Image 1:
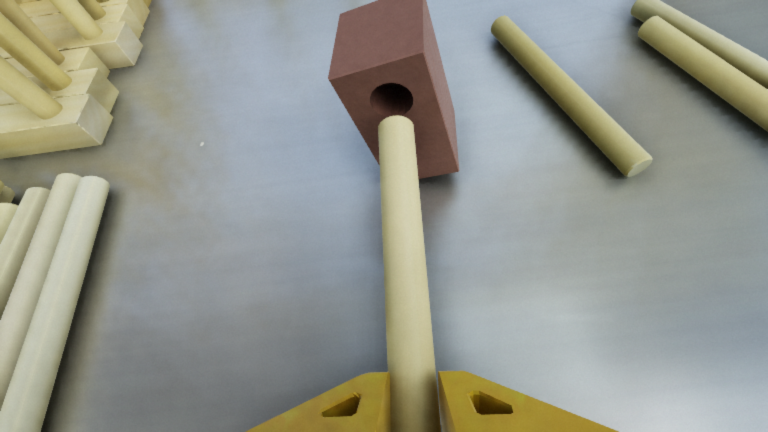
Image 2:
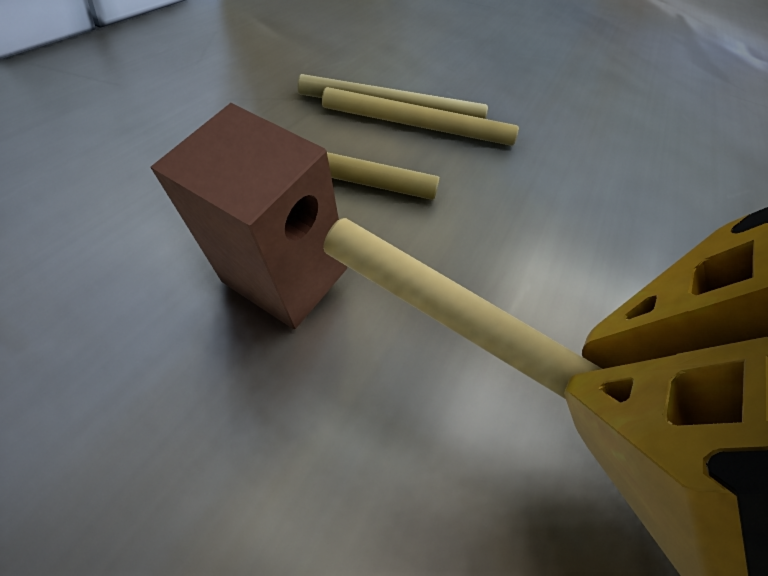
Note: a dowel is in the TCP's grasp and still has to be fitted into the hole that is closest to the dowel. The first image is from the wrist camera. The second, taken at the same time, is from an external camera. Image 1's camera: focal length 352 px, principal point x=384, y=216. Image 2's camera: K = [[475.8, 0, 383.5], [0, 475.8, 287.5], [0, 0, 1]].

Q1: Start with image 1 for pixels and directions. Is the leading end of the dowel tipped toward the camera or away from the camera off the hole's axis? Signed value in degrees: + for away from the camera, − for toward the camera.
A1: -6

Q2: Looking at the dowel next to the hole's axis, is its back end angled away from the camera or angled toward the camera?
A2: away

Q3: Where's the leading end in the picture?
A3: x=395, y=125

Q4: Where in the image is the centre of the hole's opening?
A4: x=391, y=100

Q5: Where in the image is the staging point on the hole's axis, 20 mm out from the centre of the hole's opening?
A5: x=388, y=159

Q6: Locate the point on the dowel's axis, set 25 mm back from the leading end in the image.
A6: x=401, y=214

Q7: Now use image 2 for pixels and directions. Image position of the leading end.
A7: x=333, y=234

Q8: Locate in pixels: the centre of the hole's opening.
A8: x=302, y=218

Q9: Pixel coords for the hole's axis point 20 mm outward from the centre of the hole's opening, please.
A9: x=372, y=258

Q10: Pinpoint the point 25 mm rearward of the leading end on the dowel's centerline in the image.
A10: x=428, y=290

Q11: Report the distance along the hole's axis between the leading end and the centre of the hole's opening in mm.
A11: 8 mm

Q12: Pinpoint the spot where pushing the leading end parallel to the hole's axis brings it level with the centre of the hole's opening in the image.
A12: x=305, y=218

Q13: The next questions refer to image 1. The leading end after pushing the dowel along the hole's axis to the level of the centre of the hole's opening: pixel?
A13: x=396, y=103
